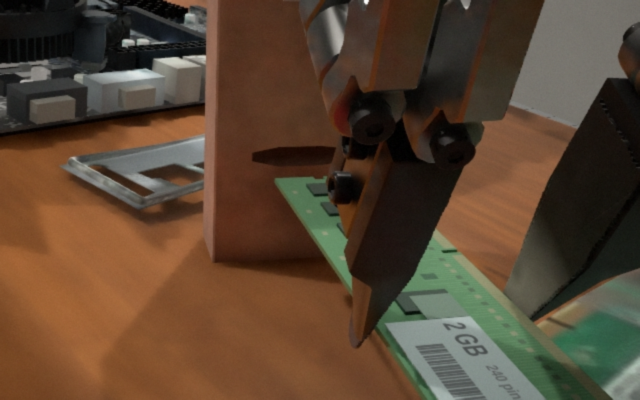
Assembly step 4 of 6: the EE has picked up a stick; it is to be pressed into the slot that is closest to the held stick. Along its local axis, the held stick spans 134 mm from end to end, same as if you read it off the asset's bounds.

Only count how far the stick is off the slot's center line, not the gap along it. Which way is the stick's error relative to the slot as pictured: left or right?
Right
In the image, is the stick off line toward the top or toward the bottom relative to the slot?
Toward the bottom
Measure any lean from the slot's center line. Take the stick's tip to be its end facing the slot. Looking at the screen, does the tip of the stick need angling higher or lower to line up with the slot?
Higher
